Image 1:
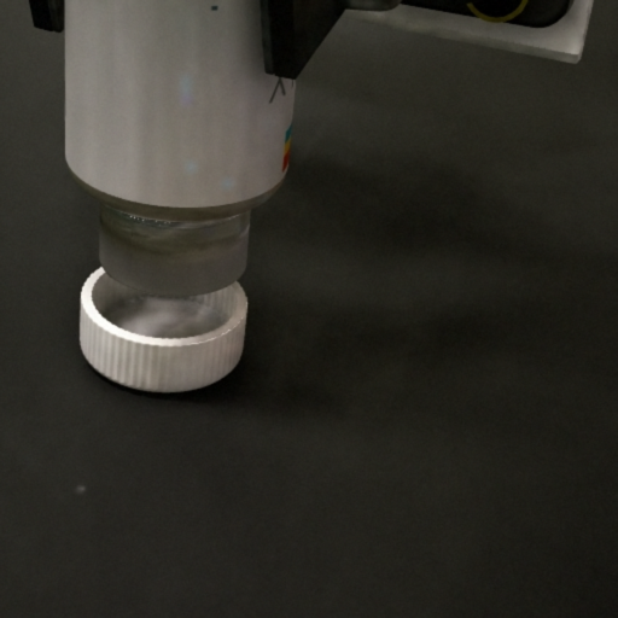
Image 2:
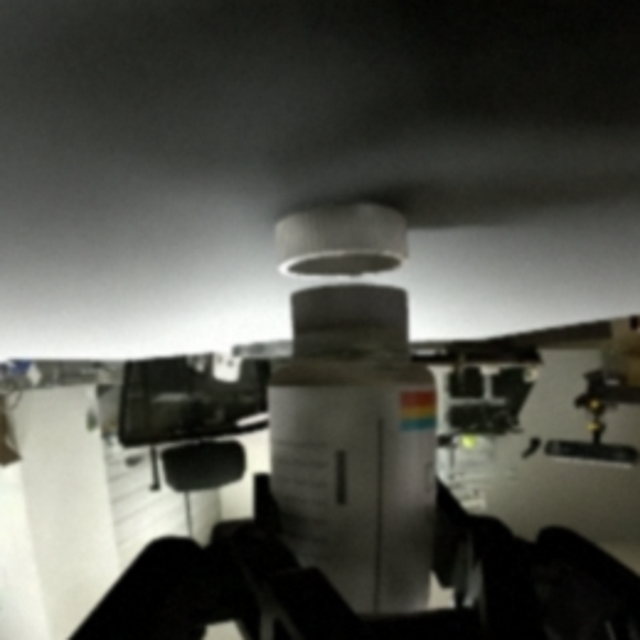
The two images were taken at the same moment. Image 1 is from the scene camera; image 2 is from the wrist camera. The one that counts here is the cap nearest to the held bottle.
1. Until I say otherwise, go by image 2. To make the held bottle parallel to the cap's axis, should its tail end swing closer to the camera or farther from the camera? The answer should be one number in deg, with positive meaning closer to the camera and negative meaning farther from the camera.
-1
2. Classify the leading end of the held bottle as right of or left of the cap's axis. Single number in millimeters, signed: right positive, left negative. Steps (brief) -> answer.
Leading end at x=348, y=294, cap at x=343, y=266
Gap along the axis ≈ 9.3 mm
Pushed straight in, it lands at x=346, y=264
Its miss has a component of 2.7 px right
Scale that way ≈ 3.32 px/mm
Offset = 2.7 / 3.32 = 0.8 mm
Answer: 0.8
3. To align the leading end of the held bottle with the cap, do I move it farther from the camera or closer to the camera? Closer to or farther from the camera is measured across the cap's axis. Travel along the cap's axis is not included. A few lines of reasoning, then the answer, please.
Image 2: leading end at x=348, y=294, cap at x=343, y=266
Image 1: leading end at x=173, y=258, cap at x=164, y=296
Let g be the gap along the axis, d the offset away from image 2's camera, and s the offset to the right in image 2
s ≈ 0.8 mm
In image 2 it looks 8.6 mm out along the axis: 0.98 g + 0.19 d = 8.6
In image 1 it looks 9.3 mm out along the axis: 0.83 g - 0.54 d - 0.12 s = 9.3
Solving: g = 9.4 mm, d = -3.0 mm
Answer: farther
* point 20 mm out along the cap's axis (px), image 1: x=169, y=224
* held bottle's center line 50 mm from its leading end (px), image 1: x=181, y=59
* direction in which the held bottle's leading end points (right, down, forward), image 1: [-0.09, 0.84, 0.53]
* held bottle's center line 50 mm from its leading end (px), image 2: x=353, y=462
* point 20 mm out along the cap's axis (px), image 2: x=348, y=330
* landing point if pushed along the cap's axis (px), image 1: x=171, y=290
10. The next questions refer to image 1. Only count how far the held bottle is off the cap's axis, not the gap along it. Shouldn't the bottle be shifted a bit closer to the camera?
Yes
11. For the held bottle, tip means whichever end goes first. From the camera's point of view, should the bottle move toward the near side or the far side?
Toward the near side.
